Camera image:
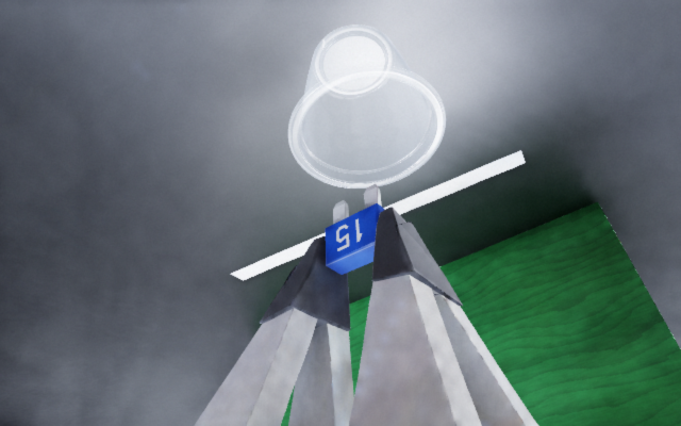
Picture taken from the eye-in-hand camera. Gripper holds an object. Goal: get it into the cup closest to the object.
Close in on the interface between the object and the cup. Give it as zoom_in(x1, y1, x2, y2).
zoom_in(200, 20, 490, 310)
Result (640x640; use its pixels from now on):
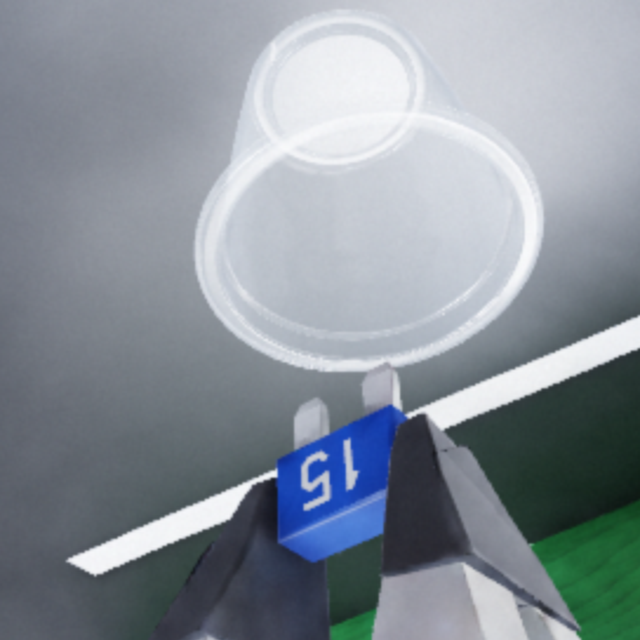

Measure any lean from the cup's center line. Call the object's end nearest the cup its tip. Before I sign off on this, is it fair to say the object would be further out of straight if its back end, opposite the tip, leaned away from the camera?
Yes

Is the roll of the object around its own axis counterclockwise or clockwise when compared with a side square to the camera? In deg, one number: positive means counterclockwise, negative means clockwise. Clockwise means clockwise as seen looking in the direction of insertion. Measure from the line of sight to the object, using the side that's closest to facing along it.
35

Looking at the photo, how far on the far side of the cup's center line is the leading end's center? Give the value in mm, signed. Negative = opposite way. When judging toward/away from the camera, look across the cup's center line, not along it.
22.1

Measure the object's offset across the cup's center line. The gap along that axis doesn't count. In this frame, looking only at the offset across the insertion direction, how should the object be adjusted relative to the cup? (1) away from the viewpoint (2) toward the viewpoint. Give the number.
2

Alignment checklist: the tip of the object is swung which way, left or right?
right

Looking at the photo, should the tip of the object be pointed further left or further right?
It should be pointed further left.

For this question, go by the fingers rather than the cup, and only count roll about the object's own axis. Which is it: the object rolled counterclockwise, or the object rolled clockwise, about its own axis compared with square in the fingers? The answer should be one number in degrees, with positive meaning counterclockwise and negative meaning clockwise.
0

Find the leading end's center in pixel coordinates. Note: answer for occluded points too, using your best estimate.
(343, 384)

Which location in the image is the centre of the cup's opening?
(370, 257)

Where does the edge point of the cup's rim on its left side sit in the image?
(223, 282)

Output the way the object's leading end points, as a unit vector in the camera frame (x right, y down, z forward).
[-0.03, -0.80, 0.60]

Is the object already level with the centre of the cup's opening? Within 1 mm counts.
yes

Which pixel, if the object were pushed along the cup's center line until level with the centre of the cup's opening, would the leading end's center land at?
(343, 380)

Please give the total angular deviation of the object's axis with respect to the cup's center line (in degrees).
4°
